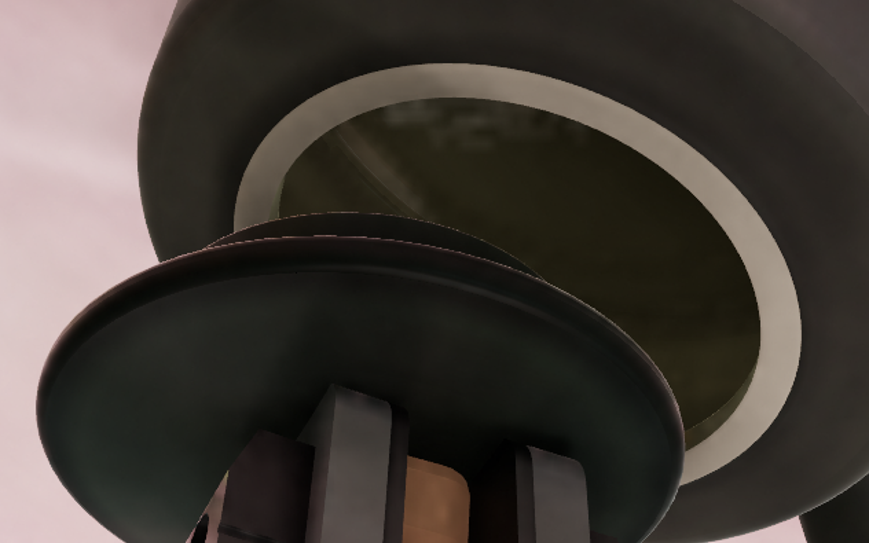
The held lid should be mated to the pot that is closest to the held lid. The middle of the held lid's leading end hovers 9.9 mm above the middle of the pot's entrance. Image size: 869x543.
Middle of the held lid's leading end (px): [365, 352]
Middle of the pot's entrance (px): [501, 305]
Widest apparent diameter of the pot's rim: 515 px
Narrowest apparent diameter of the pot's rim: 353 px
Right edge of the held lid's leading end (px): [571, 393]
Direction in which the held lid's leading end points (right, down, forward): [0.09, -0.79, 0.61]
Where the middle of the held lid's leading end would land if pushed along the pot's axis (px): [397, 285]
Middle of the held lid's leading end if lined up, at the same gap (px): [473, 375]
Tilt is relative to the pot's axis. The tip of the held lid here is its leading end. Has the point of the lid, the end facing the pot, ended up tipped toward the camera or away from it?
Toward the camera
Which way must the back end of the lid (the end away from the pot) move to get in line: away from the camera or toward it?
Toward it
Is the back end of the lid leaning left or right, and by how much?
Right, 15.7°
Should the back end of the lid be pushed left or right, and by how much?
Left, 15.7°
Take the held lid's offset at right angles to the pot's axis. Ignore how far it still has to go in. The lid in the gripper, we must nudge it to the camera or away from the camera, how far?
To the camera, 3.3 mm.
